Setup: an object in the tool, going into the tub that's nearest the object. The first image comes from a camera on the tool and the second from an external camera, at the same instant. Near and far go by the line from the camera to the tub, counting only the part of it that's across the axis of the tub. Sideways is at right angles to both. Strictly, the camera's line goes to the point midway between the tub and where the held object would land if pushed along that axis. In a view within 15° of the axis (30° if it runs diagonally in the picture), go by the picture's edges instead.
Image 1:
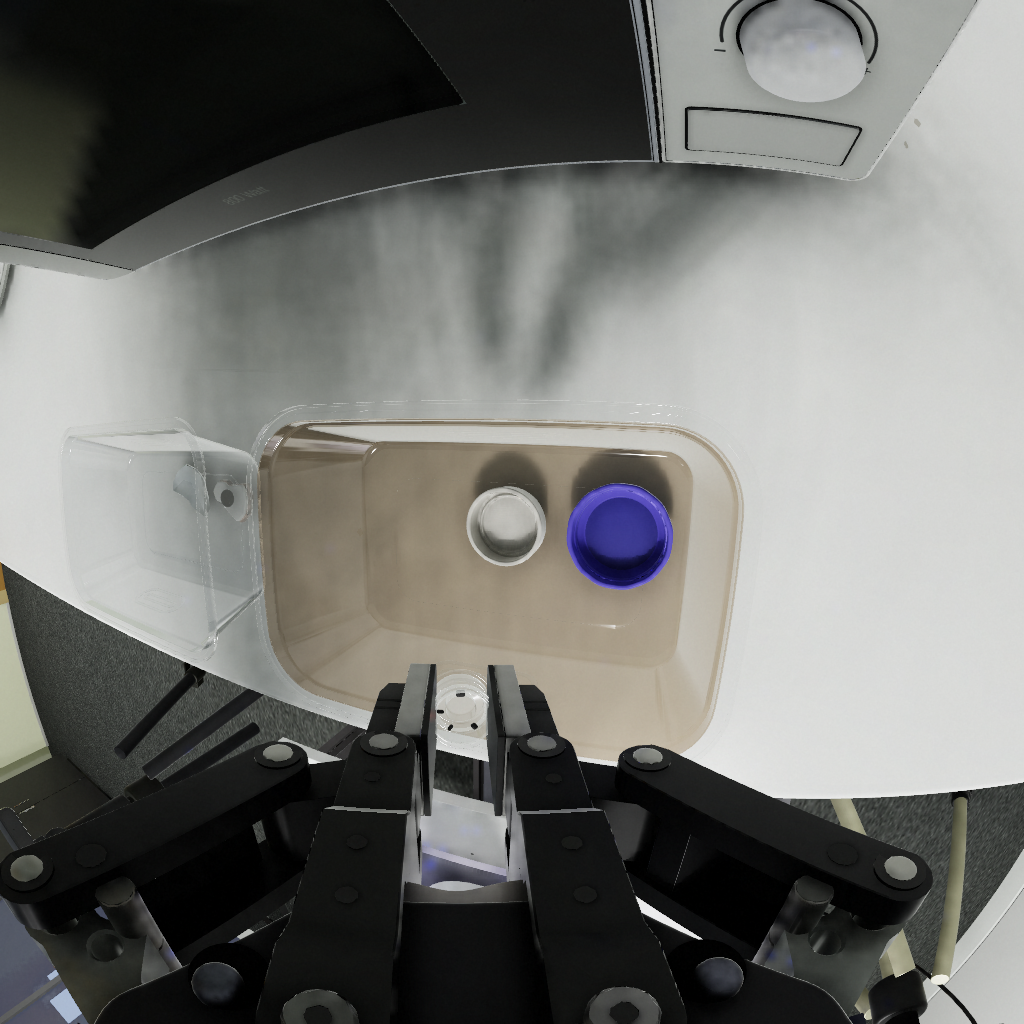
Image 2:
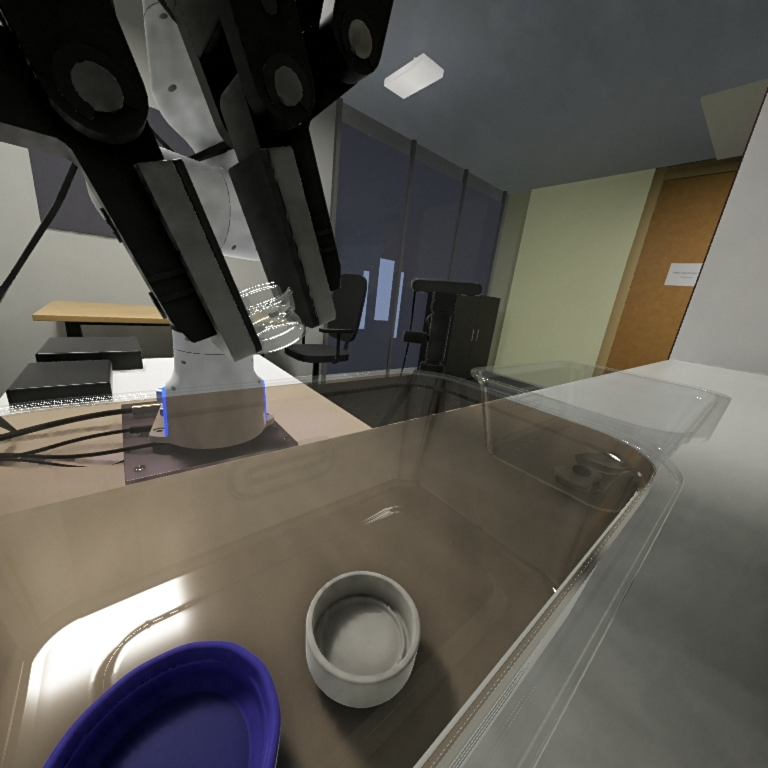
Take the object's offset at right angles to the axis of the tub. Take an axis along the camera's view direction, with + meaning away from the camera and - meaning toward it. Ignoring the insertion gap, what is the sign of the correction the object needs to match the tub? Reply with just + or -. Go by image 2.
-
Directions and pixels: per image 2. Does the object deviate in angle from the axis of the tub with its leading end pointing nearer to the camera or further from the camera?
further
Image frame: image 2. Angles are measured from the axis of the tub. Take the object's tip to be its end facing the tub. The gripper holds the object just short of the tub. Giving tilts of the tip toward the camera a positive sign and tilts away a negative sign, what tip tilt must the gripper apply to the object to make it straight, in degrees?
+17°
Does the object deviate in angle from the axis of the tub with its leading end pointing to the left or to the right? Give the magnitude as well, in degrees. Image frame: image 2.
21° right
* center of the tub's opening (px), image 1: [454, 591]
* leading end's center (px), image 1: [459, 699]
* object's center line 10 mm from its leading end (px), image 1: [462, 716]
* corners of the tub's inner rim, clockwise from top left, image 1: [256, 422], [750, 429], [701, 772], [274, 682]
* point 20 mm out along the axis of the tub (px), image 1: [424, 612]
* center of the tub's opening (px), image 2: [352, 440]
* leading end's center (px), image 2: [276, 337]
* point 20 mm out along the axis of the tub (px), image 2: [359, 364]
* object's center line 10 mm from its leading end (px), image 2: [260, 302]
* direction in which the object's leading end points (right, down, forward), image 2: [0.20, 0.79, 0.57]
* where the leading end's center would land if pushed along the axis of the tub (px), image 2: [275, 415]
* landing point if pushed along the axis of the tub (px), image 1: [487, 666]
